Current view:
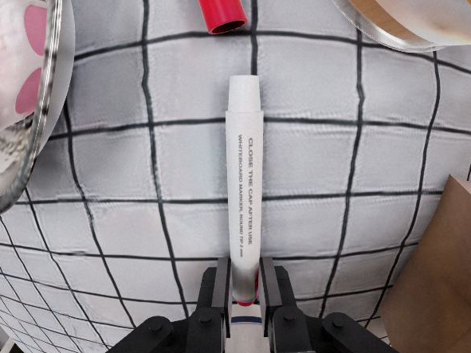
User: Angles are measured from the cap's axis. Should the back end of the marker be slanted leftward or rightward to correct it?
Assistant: It should be slanted rightward.
